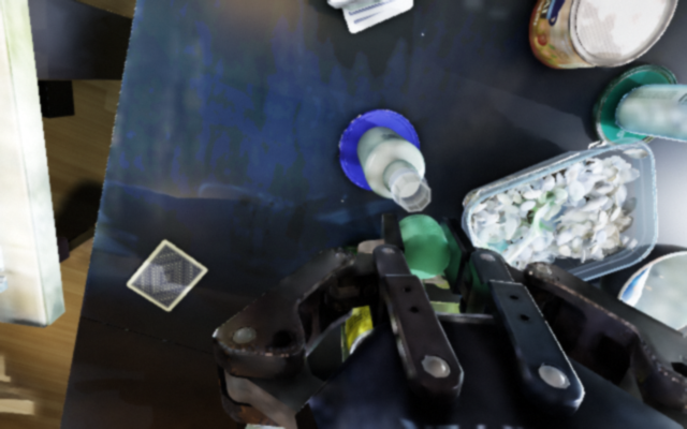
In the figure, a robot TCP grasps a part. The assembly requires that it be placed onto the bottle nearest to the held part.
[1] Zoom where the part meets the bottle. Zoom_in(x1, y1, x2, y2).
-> zoom_in(340, 130, 480, 270)
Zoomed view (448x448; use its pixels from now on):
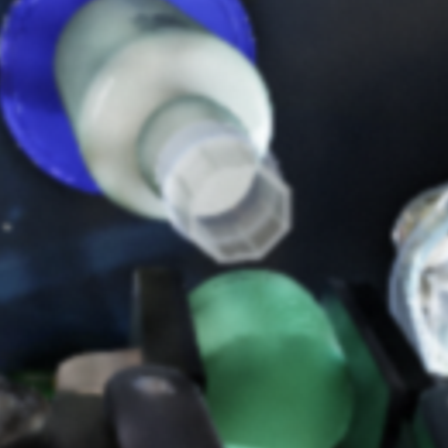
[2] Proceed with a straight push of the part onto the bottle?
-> Not yet. Tilt the part's tail end 6° right and 2° up in the image, pivoting on its leading end. Shift the part 7.2 mm right and 9.0 mm up in the image. Then guide it straight on.
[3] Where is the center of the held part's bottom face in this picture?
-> (246, 339)
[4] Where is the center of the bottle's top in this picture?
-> (239, 214)
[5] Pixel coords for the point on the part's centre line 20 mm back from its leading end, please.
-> (266, 404)
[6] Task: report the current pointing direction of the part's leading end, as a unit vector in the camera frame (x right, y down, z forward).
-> [0.06, -0.41, 0.91]
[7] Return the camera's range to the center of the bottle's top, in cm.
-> 20.2 cm
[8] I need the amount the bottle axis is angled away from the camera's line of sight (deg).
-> 24°
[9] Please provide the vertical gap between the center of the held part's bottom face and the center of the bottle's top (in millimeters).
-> 36.1 mm
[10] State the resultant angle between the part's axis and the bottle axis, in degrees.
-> 6°
